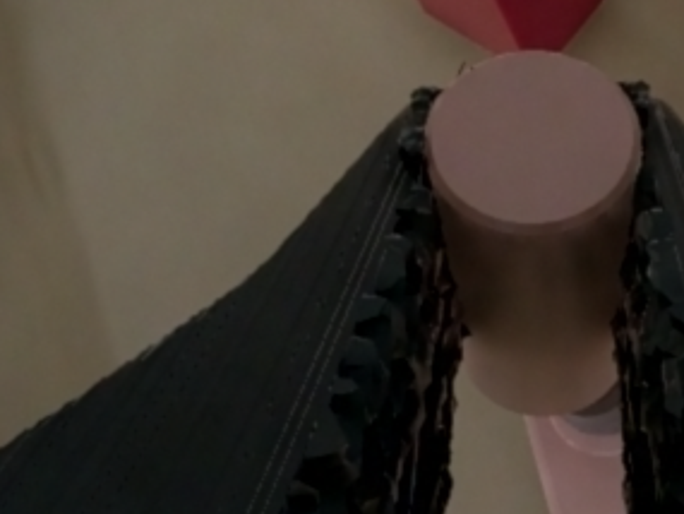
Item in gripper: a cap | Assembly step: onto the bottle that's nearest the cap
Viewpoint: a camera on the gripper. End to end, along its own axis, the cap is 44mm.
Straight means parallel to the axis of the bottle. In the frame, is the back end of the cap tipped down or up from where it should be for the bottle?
up
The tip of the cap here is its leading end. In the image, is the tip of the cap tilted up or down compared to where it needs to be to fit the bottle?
down
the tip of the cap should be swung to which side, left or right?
right
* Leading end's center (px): (543, 339)
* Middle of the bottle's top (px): (589, 376)
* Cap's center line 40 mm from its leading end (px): (533, 160)
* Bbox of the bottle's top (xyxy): [544, 335, 633, 418]
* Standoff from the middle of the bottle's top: 13 mm
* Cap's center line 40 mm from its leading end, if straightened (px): (409, 176)
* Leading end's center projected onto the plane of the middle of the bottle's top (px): (572, 372)
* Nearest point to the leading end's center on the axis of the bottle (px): (561, 343)
